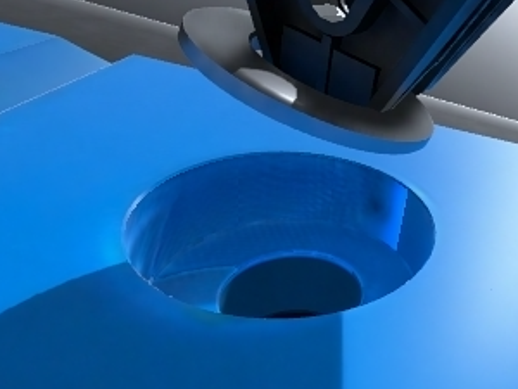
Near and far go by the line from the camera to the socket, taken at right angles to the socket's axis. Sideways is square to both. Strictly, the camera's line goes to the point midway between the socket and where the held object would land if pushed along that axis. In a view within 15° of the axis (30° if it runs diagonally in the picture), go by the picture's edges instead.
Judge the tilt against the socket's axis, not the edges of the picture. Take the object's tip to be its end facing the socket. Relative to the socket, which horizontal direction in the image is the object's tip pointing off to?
Left
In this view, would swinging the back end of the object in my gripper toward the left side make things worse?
No
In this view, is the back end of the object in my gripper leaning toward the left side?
No
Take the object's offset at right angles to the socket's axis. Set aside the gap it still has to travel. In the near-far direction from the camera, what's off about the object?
It's too near the camera.
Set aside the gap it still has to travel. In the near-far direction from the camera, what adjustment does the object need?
Move it farther from the camera.
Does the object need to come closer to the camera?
No.
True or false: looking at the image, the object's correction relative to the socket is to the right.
False
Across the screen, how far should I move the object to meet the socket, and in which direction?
1.1 mm to the left
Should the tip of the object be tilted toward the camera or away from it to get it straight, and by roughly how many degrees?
Away from the camera, 2°
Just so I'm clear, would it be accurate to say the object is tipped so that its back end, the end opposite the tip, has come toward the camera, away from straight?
No
